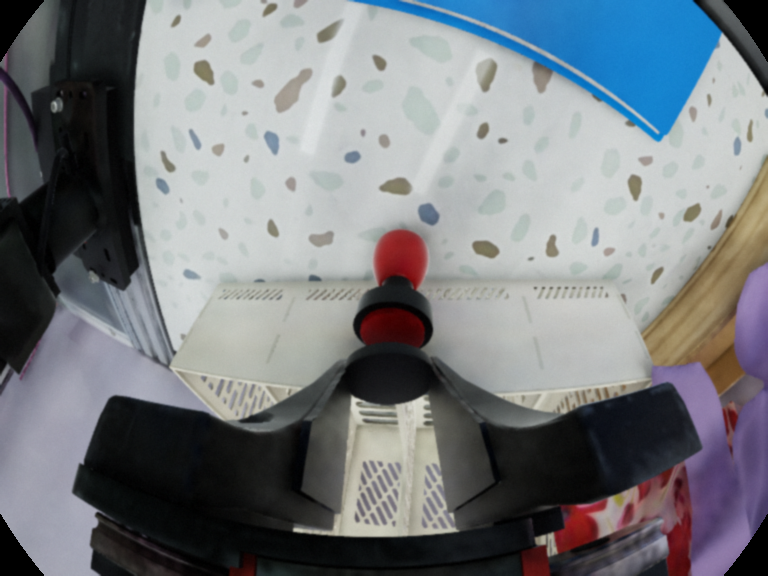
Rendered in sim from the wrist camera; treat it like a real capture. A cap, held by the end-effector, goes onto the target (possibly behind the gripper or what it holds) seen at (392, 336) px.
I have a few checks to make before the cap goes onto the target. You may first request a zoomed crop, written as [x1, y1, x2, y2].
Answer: [310, 280, 440, 410]
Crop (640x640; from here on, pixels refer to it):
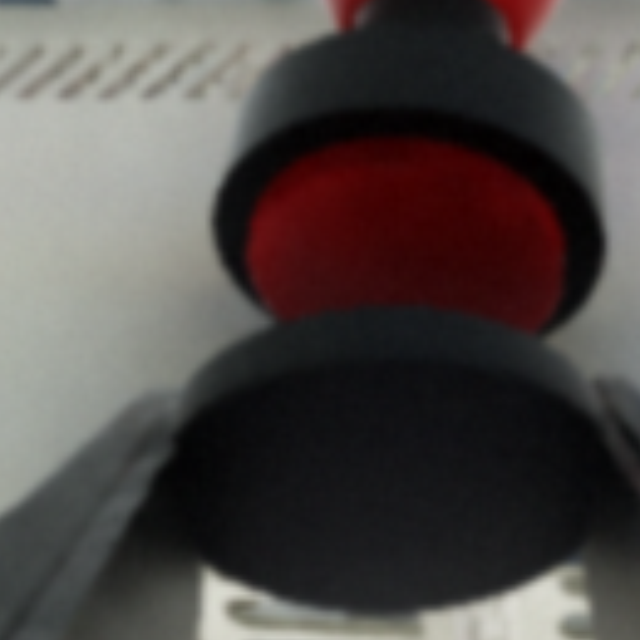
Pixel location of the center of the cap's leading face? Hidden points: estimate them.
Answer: (386,446)
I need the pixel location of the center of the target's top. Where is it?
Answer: (403,277)
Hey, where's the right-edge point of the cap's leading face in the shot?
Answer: (602,449)
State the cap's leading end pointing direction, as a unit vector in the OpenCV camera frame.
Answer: [-0.01, -0.62, 0.79]
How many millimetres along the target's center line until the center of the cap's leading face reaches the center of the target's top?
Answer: 17.5 mm
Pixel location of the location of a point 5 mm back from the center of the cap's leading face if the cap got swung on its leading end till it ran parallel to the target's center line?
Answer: (381,492)
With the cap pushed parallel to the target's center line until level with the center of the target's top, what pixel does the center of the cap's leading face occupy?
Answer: (404,297)
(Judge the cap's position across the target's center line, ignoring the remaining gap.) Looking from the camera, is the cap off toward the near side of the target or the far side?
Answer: Far side
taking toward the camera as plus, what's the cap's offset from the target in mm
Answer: -3.2 mm
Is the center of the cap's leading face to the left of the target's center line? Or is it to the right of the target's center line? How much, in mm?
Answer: 0.3 mm right
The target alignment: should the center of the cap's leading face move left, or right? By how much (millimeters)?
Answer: 0.3 mm left
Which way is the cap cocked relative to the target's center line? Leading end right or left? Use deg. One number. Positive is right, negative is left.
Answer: -6
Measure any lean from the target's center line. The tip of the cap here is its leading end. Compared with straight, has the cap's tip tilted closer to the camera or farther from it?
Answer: Farther from the camera.
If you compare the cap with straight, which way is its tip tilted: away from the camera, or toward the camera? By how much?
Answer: Away from the camera, 4 degrees
